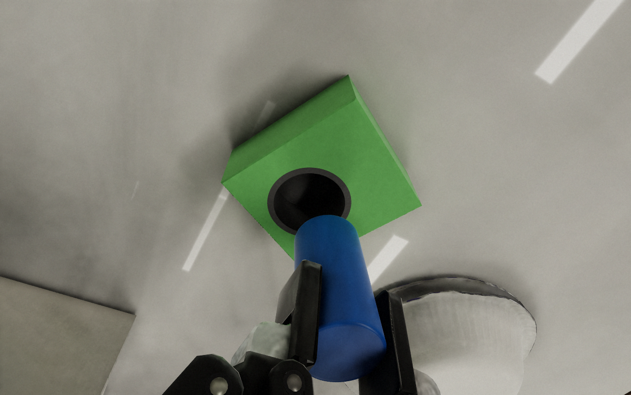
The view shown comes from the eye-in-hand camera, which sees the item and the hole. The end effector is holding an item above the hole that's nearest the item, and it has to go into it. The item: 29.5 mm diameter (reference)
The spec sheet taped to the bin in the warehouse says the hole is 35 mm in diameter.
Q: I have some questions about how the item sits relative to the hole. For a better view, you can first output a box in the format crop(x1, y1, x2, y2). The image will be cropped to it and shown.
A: crop(180, 125, 450, 395)
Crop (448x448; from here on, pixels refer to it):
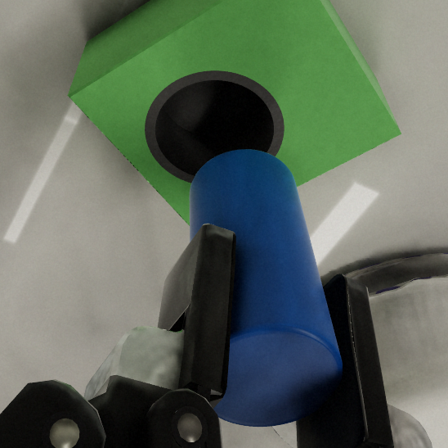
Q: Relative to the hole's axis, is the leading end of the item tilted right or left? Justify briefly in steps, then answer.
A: Leading end at [242, 192]
50 mm back along its center line: [261, 336]
If it were straight, that would be at [253, 346]
The difference has a component of 8.1 px right
At about 4.79 px/mm, that's 8.1 / 4.79 = 1.7 mm
Its tail end leans asin(1.7 / 50) = 2° that way, so its leading end points left
=> Left
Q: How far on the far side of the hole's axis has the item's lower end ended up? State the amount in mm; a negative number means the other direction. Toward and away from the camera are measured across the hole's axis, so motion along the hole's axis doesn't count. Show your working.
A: Leading end at [242, 192], hole at [214, 131]
Gap along the axis ≈ 19.3 mm
Pushed straight in, it lands at [239, 151]
Its miss has a component of 20.7 px farther from the camera
Scale that way ≈ 2.74 px/mm
Offset = 20.7 / 2.74 = 7.6 mm
=> 7.6
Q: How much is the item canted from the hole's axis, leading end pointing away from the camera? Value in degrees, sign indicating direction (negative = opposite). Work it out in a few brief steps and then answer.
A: If it were straight, the item would be seen about 40° from end-on
It's seen about 37° from end-on
Its tail end leans 40 - 37 = 3° closer to the camera, so its leading end points farther from the camera
=> 3
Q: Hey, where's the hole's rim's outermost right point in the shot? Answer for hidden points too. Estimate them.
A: [273, 129]
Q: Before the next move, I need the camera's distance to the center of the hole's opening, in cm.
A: 18.7 cm
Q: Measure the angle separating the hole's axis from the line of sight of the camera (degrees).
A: 34°
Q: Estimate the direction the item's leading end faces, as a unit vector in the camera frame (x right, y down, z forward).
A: [-0.05, -0.50, 0.87]
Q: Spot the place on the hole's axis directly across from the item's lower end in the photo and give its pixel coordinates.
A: [215, 172]
